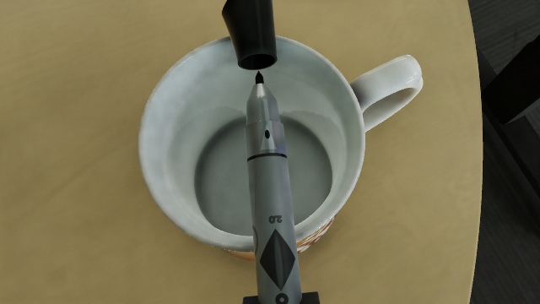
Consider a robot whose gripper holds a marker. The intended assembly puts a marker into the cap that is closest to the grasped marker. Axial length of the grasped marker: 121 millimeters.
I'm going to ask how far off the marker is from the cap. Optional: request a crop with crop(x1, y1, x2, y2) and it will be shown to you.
crop(200, 20, 320, 140)
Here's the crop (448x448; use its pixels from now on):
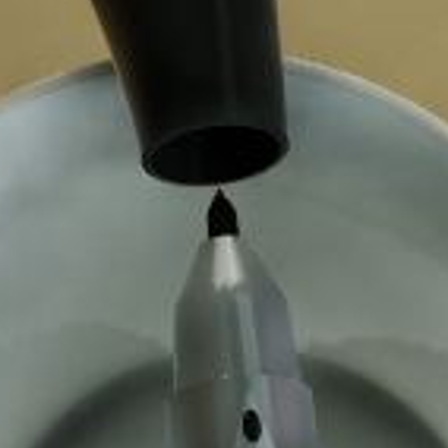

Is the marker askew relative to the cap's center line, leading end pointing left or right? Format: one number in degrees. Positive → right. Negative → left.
+1
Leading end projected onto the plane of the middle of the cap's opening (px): [214, 148]
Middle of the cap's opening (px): [215, 155]

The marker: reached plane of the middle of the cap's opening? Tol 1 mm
No
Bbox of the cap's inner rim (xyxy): [150, 125, 280, 183]

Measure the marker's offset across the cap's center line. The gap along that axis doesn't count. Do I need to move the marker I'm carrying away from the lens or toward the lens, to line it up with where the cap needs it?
I need to move it away from the lens.

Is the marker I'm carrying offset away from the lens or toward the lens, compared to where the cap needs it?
It's offset toward the lens.
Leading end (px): [219, 187]
